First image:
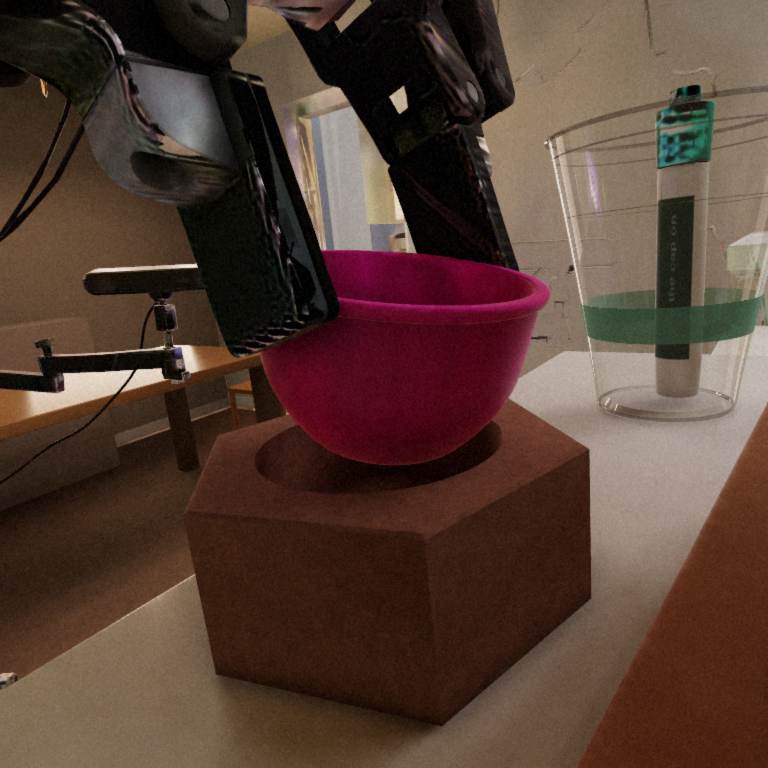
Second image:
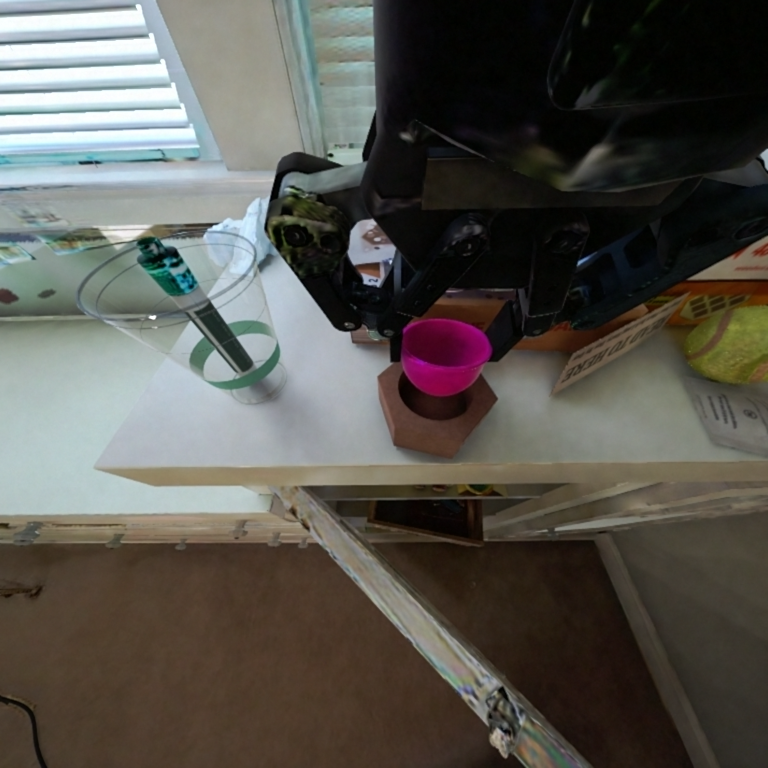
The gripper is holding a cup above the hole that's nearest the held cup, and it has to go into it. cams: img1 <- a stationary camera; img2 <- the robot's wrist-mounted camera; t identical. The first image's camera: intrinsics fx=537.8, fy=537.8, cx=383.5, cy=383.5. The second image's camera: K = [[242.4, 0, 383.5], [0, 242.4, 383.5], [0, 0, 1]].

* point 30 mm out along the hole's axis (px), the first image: (363, 308)
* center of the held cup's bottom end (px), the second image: (437, 380)
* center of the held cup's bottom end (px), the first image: (385, 428)

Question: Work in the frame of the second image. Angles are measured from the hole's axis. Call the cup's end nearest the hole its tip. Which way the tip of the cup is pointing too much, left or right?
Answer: It points too much to the right.

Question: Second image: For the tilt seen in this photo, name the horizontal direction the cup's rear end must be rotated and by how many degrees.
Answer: Right, 3°
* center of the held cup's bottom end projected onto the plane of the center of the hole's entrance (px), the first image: (386, 443)
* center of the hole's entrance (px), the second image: (435, 386)
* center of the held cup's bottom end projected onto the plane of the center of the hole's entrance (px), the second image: (436, 383)
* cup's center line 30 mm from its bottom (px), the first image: (395, 294)
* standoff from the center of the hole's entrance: 3.5 mm
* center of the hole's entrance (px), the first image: (378, 439)
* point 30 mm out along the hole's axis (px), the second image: (442, 360)
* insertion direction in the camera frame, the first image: [0.10, 0.97, 0.23]

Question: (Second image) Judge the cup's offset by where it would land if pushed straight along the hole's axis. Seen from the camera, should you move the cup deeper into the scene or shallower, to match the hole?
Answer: Shallower

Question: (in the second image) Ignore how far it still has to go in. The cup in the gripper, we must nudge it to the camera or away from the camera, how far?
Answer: To the camera, 3.4 mm.

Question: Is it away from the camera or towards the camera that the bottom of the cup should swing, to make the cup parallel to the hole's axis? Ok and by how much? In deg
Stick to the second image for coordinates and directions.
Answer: away, 12°

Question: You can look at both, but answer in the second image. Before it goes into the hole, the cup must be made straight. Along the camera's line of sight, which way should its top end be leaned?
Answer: Toward the camera

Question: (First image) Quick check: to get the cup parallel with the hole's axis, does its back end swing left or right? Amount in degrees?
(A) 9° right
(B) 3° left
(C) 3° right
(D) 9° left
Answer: D

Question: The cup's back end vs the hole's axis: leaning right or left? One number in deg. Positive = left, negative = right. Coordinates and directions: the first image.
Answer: -9
